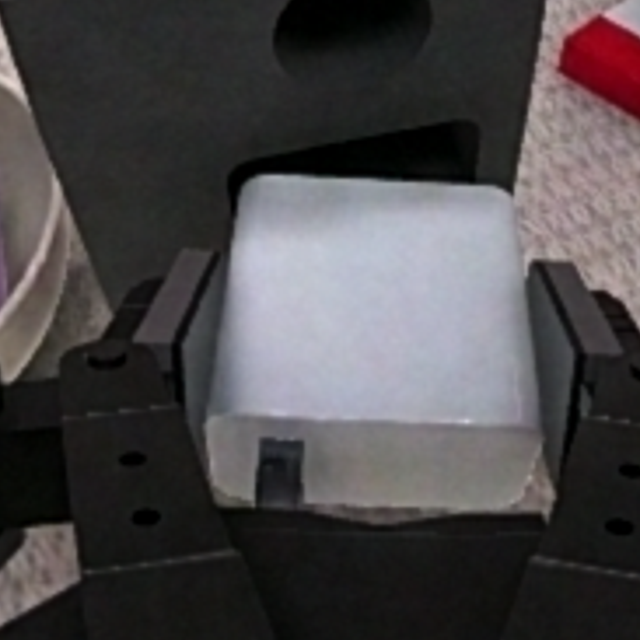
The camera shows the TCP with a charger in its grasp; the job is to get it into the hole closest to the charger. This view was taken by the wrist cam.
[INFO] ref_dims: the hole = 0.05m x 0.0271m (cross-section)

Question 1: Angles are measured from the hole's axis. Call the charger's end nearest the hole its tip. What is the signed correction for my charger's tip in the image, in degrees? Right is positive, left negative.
-13.4°
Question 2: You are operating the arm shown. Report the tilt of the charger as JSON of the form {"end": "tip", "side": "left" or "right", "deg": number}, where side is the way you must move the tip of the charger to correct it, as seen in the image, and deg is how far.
{"end": "tip", "side": "left", "deg": 13.4}
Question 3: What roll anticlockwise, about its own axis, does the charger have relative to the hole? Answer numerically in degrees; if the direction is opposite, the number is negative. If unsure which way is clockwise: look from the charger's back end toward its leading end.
-4.3
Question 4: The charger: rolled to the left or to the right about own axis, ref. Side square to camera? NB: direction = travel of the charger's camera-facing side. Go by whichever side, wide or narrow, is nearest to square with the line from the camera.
Right
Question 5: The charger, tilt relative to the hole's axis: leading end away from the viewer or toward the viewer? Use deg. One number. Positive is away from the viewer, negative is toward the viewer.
10.7
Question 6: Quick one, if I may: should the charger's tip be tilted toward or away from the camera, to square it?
Toward
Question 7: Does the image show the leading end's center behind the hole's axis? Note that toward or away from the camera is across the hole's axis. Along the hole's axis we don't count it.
No
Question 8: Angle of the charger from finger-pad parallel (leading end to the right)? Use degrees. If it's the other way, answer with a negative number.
0.0
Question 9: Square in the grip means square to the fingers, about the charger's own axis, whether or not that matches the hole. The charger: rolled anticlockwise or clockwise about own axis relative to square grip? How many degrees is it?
Clockwise, 1.8°
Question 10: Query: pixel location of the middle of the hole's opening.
(356, 185)
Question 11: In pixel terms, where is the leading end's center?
(375, 230)
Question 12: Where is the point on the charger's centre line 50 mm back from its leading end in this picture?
(371, 471)
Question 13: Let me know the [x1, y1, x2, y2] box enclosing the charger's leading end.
[238, 171, 520, 283]
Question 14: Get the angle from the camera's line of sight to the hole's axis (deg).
52.0°
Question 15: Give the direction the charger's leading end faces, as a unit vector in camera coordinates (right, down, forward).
[0.01, -0.69, 0.73]
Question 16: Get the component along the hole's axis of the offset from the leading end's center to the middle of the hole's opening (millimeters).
15.1 mm
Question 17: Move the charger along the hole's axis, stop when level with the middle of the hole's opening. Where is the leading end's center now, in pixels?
(356, 169)
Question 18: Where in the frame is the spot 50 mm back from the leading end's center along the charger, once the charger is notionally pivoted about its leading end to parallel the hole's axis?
(456, 480)
